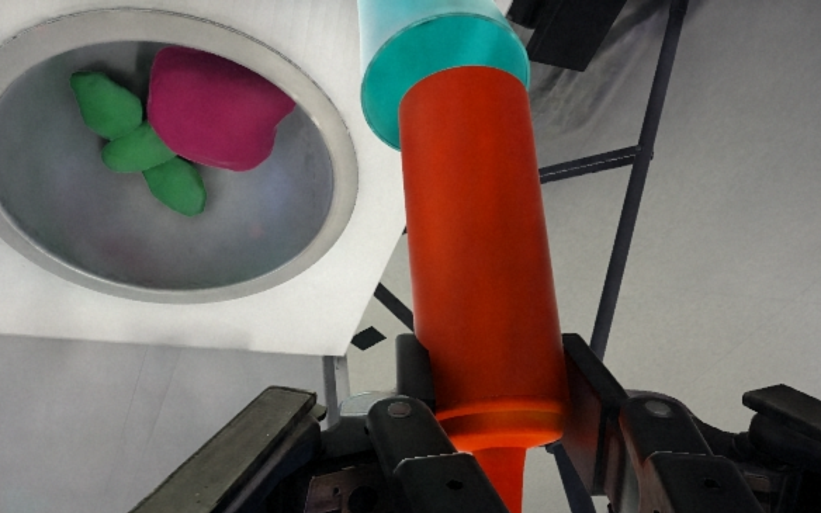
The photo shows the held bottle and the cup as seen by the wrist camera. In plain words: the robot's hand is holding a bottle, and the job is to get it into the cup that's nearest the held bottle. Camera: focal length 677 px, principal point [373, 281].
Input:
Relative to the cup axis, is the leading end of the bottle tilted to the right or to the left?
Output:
Right
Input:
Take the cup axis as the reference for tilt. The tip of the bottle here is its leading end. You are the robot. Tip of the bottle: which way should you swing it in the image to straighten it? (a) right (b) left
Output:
b
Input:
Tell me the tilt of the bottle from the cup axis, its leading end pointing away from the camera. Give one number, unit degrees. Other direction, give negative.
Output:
-15.1
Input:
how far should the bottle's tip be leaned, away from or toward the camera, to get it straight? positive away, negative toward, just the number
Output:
+15.1°
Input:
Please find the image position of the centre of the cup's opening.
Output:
[445, 92]
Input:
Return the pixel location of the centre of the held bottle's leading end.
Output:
[462, 105]
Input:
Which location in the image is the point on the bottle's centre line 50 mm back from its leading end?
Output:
[479, 272]
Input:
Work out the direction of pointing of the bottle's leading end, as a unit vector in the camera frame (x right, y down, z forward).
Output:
[-0.04, -0.93, 0.36]
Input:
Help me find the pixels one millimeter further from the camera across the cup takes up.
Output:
2.9
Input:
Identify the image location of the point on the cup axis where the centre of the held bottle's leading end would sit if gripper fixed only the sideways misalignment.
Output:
[450, 107]
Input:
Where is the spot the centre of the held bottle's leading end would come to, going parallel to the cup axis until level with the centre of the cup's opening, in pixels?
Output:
[457, 90]
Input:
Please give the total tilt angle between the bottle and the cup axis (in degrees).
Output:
17.7°
